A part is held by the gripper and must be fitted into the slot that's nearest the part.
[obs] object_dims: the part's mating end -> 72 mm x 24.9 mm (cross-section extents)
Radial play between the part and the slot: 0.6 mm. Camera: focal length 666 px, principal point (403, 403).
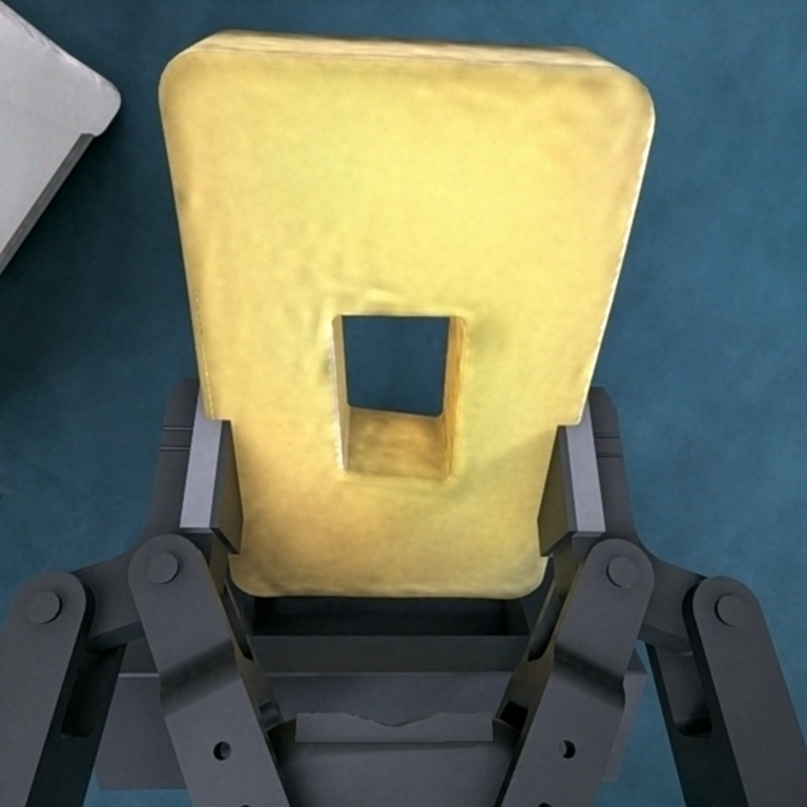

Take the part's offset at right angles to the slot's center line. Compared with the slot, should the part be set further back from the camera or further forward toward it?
Further back
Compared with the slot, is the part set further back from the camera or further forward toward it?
Further forward
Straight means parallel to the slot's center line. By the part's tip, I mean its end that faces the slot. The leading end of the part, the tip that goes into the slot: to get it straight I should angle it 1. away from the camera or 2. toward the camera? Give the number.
2
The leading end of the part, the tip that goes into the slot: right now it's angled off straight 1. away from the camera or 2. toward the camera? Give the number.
1
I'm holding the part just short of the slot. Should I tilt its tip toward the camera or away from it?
Toward the camera.
